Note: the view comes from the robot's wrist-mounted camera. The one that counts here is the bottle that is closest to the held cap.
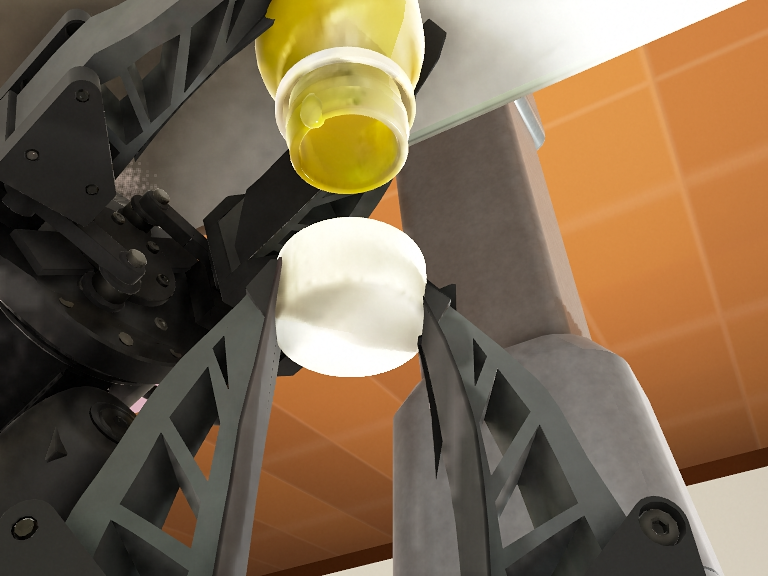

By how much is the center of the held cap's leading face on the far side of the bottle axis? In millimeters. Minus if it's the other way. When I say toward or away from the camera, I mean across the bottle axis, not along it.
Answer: 11.1
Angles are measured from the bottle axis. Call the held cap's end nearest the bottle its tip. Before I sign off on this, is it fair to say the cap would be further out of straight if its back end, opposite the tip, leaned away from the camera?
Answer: No
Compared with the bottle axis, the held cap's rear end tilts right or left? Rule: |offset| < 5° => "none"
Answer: none
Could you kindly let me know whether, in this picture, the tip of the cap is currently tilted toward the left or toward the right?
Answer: The tip is tilted toward the right.
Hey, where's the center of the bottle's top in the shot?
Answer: (346, 153)
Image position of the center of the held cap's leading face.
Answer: (351, 271)
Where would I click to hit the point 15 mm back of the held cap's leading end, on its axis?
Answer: (351, 326)
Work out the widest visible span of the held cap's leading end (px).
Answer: 149 px
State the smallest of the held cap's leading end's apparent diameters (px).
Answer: 104 px
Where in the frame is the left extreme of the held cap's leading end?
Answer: (276, 274)
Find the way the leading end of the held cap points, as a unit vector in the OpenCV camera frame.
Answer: [-0.03, -0.73, 0.68]
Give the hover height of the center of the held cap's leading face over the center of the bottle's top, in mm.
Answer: 23.7 mm
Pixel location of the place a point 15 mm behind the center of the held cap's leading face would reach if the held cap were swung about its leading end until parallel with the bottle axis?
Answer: (355, 331)
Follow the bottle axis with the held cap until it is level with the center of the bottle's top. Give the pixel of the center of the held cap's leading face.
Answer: (344, 189)
